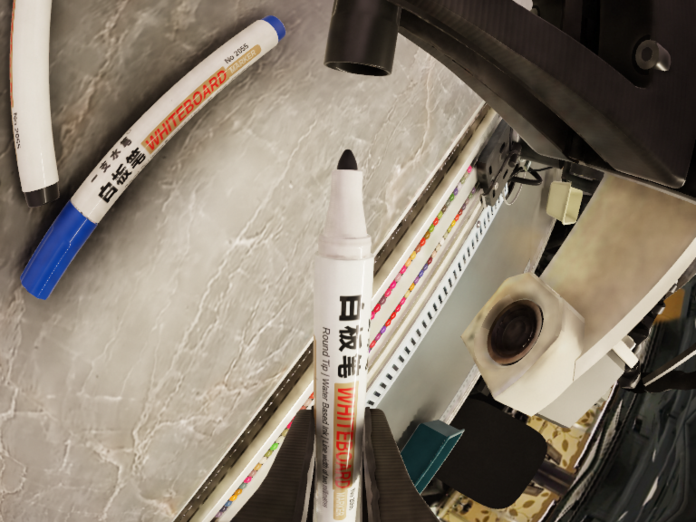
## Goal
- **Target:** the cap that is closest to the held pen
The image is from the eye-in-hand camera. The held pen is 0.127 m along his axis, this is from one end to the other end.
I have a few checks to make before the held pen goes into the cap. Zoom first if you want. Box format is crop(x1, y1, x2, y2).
crop(190, 0, 510, 320)
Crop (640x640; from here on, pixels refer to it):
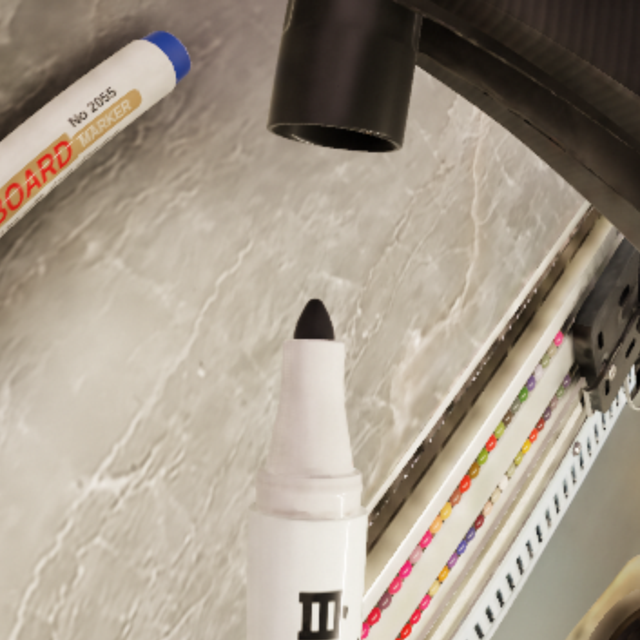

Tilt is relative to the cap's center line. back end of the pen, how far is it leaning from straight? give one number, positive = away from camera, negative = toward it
-10°

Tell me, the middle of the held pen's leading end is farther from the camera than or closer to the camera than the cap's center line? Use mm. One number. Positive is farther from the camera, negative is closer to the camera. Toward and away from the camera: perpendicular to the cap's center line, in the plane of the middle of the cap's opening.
4.6

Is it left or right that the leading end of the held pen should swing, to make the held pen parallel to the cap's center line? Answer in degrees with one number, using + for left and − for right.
-6

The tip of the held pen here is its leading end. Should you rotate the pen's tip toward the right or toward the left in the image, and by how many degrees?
Toward the right, 6°
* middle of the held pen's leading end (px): (315, 298)
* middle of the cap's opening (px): (334, 138)
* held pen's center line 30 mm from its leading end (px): (306, 560)
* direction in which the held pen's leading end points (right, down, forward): [0.04, -0.98, -0.21]
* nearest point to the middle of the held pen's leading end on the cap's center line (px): (309, 300)
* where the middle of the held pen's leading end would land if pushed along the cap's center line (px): (339, 146)
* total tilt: 12 degrees
